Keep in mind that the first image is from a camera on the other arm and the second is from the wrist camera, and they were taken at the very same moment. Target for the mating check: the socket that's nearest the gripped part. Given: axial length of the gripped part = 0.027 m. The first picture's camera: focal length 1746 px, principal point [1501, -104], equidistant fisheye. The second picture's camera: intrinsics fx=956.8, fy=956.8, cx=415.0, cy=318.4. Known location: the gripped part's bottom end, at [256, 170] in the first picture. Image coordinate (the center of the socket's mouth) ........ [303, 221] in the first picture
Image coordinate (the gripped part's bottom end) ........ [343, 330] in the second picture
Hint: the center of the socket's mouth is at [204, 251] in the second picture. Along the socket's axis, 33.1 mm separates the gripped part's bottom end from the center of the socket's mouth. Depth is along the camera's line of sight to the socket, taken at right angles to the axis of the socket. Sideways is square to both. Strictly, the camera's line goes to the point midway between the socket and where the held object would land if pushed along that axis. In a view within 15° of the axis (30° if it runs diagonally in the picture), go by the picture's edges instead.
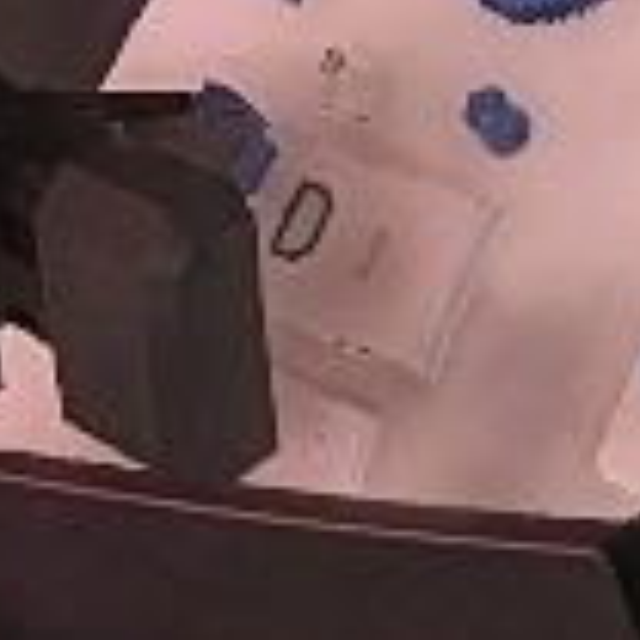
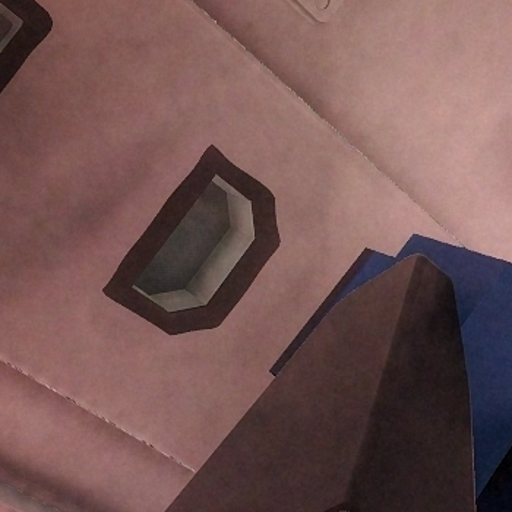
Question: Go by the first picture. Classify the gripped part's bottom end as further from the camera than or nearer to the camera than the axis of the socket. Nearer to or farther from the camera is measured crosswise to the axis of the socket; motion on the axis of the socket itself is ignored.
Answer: nearer
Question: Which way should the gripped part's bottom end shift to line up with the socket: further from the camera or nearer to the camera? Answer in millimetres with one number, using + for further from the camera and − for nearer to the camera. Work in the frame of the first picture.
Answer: +5.6
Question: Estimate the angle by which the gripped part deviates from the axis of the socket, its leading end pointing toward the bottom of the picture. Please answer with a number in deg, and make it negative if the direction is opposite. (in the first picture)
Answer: +1
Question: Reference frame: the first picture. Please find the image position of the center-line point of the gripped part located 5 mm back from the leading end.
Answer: [246, 161]
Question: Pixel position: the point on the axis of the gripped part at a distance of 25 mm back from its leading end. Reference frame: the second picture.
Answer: [468, 395]
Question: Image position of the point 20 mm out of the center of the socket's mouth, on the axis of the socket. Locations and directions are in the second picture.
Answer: [254, 281]
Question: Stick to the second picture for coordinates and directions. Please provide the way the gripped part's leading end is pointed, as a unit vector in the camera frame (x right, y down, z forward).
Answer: [-0.49, -0.21, 0.85]
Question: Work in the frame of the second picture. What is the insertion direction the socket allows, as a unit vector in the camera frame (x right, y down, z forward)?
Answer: [-0.48, -0.23, 0.85]
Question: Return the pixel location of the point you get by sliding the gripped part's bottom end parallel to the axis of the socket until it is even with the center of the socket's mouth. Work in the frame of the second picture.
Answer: [242, 271]
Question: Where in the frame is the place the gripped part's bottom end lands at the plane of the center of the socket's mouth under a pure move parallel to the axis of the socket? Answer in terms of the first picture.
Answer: [320, 225]
